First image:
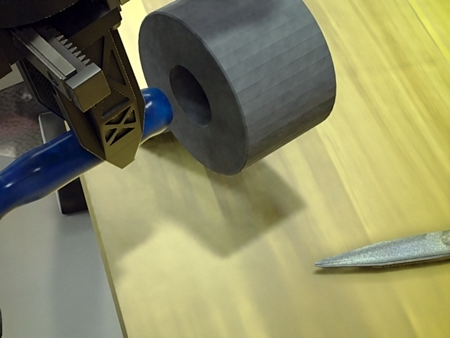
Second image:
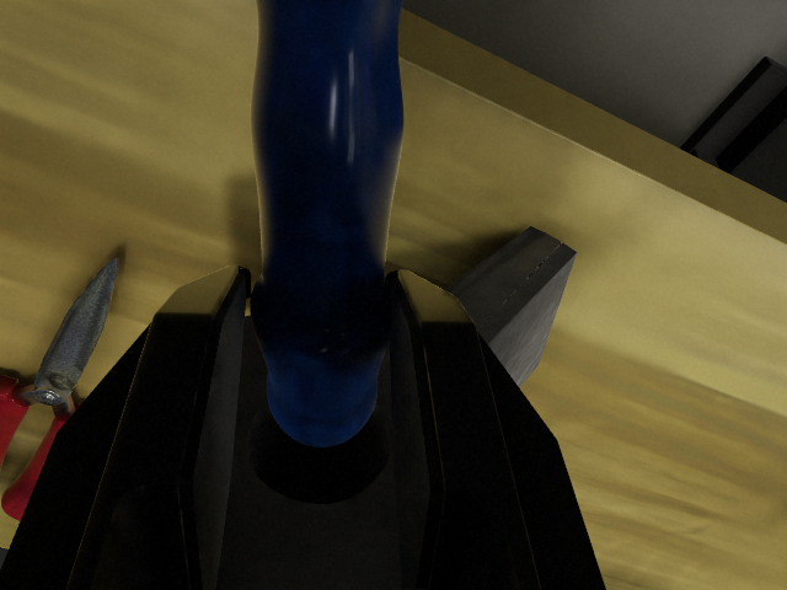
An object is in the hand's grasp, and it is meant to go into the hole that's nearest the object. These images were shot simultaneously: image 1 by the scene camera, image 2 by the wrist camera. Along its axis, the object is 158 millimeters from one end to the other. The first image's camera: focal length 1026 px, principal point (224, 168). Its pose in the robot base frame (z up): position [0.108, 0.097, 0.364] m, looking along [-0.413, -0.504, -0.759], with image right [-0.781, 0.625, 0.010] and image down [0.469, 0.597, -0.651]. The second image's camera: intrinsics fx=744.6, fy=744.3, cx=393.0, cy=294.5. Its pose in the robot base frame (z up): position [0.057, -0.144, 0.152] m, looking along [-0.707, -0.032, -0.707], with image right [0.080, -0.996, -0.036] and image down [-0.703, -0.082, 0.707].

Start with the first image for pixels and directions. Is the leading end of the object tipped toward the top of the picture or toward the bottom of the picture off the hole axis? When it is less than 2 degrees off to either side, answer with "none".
none
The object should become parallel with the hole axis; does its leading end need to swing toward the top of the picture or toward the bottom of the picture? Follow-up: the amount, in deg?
0.4 degrees down
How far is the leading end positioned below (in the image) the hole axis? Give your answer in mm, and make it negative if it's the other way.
-2.5
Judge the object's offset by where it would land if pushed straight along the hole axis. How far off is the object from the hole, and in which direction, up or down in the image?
2.5 mm up
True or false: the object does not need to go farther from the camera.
False
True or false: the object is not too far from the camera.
True
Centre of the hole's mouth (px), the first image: (190, 96)
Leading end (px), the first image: (163, 103)
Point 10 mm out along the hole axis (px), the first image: (170, 107)
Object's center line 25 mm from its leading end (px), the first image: (111, 132)
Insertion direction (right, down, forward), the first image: [0.78, -0.47, 0.41]
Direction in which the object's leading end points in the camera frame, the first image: [0.78, -0.48, 0.40]
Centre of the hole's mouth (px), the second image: (319, 438)
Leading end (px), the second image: (321, 414)
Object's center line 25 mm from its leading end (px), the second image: (324, 316)
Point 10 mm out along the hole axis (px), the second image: (320, 407)
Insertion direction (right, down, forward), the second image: [-0.08, 0.70, 0.71]
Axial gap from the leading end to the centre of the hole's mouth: 12.6 mm
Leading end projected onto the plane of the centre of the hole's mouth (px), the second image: (321, 453)
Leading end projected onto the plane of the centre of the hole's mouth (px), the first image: (189, 89)
